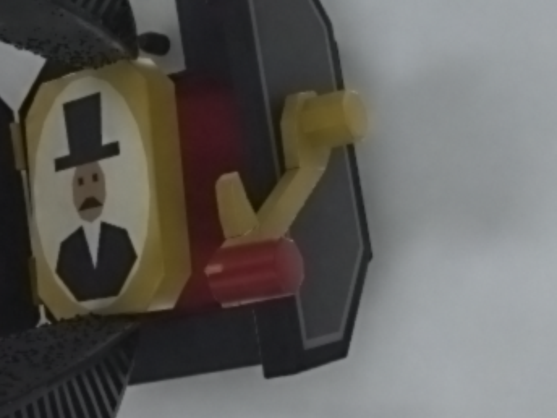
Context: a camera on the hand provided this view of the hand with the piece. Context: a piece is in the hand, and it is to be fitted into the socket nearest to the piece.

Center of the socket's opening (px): (171,199)
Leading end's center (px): (119,192)
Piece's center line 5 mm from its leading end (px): (98,192)
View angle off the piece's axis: 53°
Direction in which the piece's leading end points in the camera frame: [0.54, 0.03, 0.84]
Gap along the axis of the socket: 19 mm
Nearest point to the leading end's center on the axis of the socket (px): (112,198)
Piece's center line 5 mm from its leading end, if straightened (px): (102,191)
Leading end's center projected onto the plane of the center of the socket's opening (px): (177,193)
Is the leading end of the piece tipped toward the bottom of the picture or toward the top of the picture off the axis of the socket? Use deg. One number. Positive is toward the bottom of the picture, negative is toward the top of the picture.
-1
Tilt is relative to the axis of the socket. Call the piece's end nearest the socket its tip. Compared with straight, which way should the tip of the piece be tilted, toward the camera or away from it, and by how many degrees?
Away from the camera, 14°
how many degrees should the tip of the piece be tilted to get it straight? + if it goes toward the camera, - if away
-14°
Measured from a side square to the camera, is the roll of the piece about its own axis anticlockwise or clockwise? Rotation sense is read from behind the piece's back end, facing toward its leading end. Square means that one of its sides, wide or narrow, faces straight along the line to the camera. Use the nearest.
Anticlockwise
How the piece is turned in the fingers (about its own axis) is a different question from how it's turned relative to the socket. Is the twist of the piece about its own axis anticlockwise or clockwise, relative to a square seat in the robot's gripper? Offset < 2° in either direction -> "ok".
Anticlockwise
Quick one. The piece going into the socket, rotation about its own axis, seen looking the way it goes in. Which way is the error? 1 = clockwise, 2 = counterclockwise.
1
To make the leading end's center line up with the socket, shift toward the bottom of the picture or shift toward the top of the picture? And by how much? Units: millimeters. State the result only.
1 mm down
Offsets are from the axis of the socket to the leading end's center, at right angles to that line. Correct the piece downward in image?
Yes
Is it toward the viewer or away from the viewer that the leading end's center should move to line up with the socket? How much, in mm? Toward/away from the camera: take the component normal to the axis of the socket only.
2 mm away
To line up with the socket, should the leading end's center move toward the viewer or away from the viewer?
Away
